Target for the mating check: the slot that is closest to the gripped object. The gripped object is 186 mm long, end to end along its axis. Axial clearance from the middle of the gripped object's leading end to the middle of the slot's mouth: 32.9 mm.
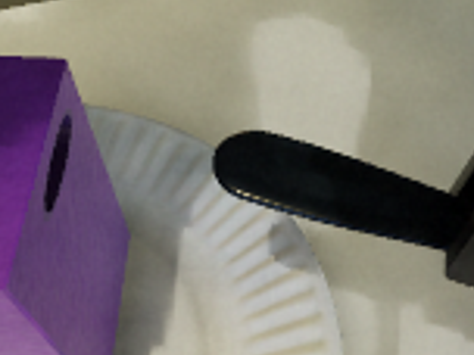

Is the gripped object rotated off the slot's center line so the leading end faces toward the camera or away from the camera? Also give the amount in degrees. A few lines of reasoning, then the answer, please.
If it were straight, the gripped object would be seen about 86° from end-on
It's seen about 80° from end-on
Its tail end leans 86 - 80 = 6° toward the camera, so its leading end points away from the camera
Final answer: 6° away
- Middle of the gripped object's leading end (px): (215, 152)
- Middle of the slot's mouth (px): (58, 161)
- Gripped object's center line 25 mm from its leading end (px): (318, 182)
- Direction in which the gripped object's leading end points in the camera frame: [-0.96, -0.29, -0.08]
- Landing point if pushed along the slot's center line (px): (60, 152)
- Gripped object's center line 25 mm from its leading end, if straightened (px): (322, 153)
